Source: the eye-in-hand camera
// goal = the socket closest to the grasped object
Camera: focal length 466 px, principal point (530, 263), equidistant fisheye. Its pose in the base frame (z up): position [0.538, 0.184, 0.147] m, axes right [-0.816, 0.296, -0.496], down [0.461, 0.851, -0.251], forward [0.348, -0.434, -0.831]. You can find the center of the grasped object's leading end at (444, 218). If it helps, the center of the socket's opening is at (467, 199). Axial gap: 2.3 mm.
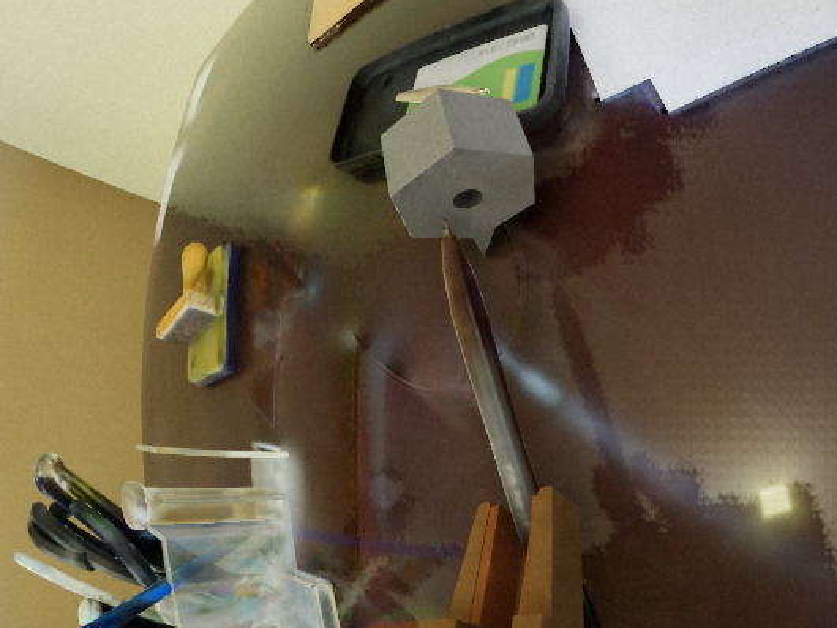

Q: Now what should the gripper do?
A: Move the grasped object 9.3 mm to the right and 3.8 mm nearer to the camera. Then guide it straight in.

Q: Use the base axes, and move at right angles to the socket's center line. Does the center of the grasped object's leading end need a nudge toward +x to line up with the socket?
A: No

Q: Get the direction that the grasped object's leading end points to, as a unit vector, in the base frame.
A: [-0.01, -1.00, 0.02]

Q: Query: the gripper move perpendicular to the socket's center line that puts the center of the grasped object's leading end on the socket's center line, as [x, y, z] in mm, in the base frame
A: [-9.9, 0.0, -1.5]

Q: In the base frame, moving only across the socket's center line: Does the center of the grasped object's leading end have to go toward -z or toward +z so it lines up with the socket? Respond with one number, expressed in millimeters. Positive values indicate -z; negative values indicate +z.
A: 1.5

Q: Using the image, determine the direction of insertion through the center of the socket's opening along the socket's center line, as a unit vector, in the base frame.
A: [0.00, -1.00, 0.00]
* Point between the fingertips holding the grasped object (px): (527, 509)
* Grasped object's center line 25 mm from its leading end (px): (461, 285)
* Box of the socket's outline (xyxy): [452, 189, 483, 208]
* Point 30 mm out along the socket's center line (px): (491, 278)
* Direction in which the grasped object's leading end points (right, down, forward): [-0.30, -0.86, 0.41]
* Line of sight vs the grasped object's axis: 57 deg
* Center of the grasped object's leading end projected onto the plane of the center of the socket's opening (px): (442, 213)
